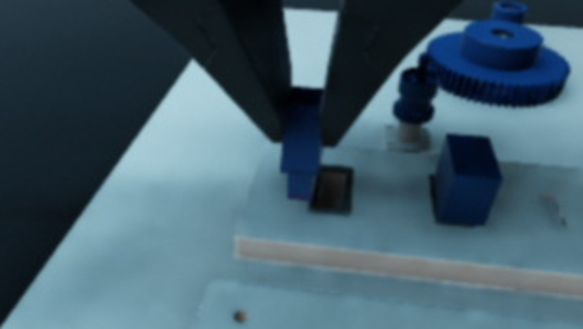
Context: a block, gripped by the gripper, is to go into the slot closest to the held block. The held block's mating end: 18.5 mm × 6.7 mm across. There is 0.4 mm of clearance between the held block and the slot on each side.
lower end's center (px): (304, 180)
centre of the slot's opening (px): (332, 188)
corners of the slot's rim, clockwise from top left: (322, 168), (346, 170), (342, 210), (316, 207)
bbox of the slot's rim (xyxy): [316, 168, 346, 210]
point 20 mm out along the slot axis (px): (338, 130)
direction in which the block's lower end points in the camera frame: [0.00, 0.74, 0.67]
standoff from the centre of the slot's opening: 7 mm
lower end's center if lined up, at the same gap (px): (334, 170)

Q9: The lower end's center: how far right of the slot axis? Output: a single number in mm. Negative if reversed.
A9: -8

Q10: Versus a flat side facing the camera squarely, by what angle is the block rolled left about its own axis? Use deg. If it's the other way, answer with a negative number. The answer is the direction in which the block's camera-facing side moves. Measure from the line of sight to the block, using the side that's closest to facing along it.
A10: 7

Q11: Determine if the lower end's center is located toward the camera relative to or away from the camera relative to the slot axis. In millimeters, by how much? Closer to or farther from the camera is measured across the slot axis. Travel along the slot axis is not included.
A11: 6 mm toward

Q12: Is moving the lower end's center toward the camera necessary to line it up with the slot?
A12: no
